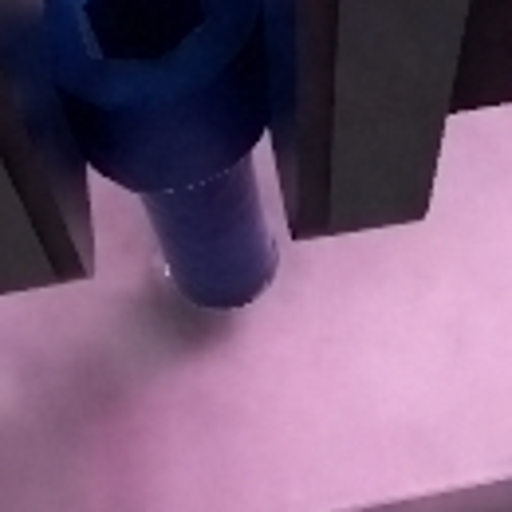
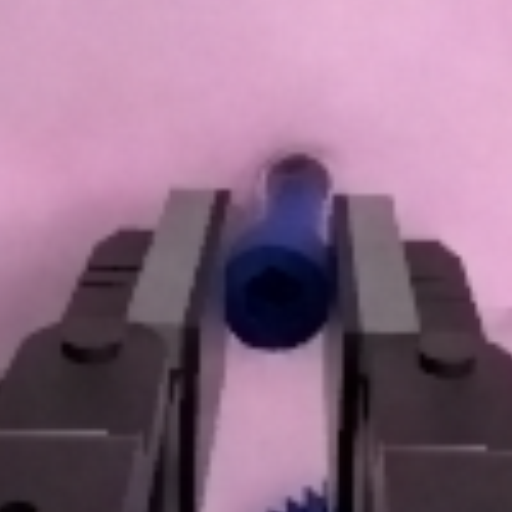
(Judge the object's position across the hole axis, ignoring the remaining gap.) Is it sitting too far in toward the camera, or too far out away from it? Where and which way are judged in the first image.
Too far in toward the camera
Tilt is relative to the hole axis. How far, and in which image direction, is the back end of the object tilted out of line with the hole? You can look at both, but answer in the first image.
13° to the left
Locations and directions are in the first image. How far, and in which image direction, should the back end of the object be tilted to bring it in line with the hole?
13° to the right
